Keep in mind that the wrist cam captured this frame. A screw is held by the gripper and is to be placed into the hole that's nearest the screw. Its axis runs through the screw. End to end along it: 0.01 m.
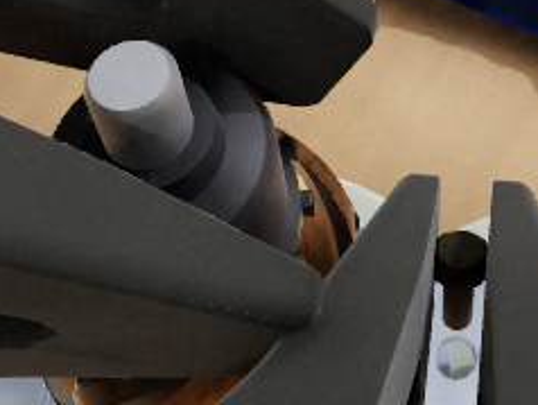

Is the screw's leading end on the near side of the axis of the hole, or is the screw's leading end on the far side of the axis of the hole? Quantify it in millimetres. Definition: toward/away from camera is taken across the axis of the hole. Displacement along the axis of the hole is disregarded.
near side, 2 mm
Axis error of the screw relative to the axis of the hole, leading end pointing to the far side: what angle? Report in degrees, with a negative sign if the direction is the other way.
-16
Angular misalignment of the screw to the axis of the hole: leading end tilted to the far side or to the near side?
near side
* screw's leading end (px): (457, 320)
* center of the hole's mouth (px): (455, 358)
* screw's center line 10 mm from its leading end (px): (460, 248)
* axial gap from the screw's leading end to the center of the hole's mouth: 16 mm
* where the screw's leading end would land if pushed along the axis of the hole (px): (452, 377)
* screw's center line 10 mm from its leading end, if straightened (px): (460, 278)
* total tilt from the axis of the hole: 16°
